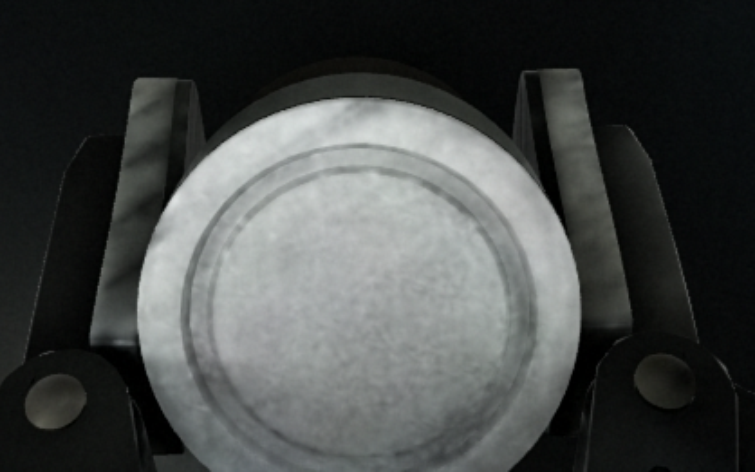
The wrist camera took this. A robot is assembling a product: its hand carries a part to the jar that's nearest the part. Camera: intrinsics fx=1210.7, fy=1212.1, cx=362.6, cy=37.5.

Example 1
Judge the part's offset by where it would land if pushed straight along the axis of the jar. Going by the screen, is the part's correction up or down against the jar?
The correction is up on the screen.
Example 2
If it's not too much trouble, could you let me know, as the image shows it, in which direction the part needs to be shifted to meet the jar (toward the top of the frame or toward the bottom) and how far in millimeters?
Toward the top of the frame, 2.5 mm
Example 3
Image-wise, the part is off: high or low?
Low
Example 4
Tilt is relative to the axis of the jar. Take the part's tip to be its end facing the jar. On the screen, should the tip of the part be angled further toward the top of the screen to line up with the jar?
No
